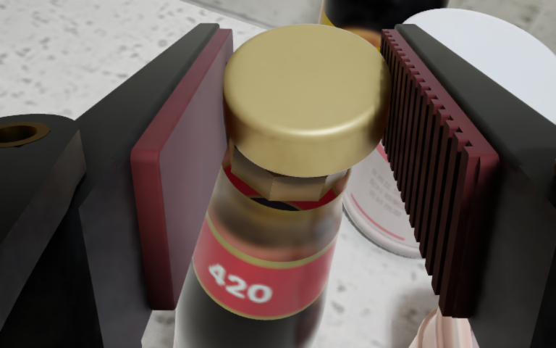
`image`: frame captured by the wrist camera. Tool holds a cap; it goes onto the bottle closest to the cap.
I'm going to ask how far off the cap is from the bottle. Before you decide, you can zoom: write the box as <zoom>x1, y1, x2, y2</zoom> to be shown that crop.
<zoom>180, 20, 400, 240</zoom>
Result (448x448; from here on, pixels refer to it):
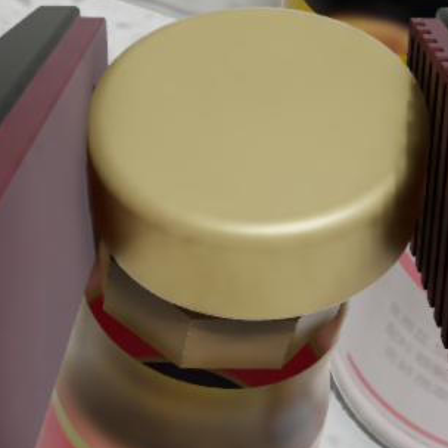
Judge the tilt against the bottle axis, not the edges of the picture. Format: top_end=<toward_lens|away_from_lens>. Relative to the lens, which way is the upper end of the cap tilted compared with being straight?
top_end=toward_lens
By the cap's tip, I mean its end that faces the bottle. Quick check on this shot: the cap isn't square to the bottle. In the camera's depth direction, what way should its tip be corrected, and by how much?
Toward the camera, 2°
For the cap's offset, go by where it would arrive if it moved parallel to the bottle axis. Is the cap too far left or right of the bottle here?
right
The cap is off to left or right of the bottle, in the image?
Right
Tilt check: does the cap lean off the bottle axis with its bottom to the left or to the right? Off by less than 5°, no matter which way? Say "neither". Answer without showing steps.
right
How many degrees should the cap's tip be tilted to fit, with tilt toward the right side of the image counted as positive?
-10°
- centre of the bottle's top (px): (229, 223)
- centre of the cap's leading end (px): (255, 195)
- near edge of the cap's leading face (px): (225, 320)
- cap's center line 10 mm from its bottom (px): (256, 121)
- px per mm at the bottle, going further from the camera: 6.7
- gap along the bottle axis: 5 mm
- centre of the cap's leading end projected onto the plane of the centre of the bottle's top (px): (246, 227)
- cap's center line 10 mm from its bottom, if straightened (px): (274, 122)
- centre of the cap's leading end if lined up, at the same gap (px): (237, 191)
